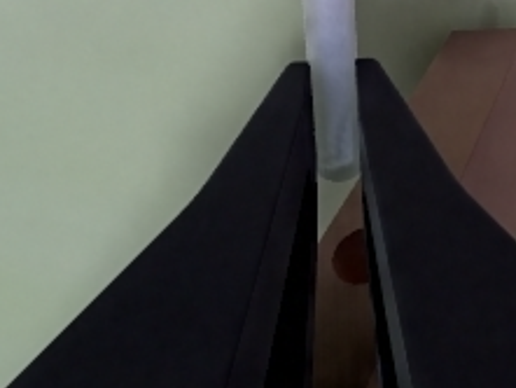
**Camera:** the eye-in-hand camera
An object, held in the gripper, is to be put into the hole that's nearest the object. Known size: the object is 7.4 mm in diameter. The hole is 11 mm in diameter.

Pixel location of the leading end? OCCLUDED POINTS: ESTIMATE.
(339, 173)

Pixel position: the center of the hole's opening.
(364, 253)

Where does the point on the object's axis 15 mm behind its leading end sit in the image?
(333, 85)

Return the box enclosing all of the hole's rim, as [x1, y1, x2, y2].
[332, 226, 398, 284]

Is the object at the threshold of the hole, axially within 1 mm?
No

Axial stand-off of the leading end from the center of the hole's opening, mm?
13.0 mm

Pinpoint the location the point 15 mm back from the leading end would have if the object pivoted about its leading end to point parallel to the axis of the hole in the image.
(307, 93)

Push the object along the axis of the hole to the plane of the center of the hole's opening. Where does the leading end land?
(365, 235)

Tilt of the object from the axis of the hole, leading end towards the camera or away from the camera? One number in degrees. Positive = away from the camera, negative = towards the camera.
-1

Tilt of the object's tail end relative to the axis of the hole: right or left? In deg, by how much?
16 degrees right

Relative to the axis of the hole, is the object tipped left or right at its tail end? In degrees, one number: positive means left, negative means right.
-16

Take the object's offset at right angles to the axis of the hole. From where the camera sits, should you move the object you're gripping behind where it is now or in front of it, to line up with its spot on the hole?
In front

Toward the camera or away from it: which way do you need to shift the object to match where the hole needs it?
Toward

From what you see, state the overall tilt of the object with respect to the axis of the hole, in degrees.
16
